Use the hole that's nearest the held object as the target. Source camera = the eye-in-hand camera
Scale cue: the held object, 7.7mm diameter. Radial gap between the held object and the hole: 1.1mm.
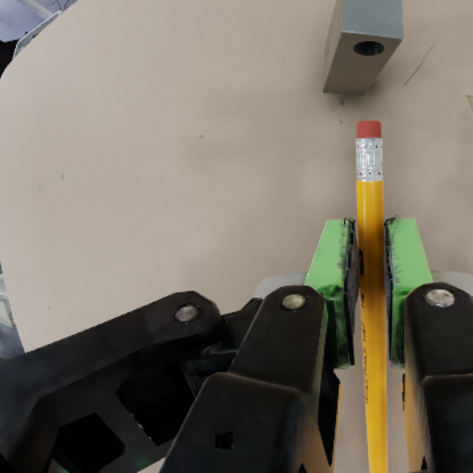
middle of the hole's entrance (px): (368, 48)
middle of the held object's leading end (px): (368, 121)
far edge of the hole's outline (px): (368, 55)
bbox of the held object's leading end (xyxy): [356, 120, 380, 123]
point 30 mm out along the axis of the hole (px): (368, 141)
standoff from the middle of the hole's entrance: 25 mm
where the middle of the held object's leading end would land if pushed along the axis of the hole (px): (368, 43)
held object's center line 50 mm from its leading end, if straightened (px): (369, 299)
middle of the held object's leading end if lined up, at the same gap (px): (368, 124)
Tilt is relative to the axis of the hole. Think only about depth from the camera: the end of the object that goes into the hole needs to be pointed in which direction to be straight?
Away from the camera
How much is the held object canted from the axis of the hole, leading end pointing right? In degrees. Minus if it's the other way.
-1
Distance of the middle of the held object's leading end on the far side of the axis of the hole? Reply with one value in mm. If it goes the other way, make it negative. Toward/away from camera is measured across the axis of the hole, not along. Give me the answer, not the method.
-3
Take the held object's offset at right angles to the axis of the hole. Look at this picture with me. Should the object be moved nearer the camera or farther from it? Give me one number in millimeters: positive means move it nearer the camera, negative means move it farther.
-3 mm
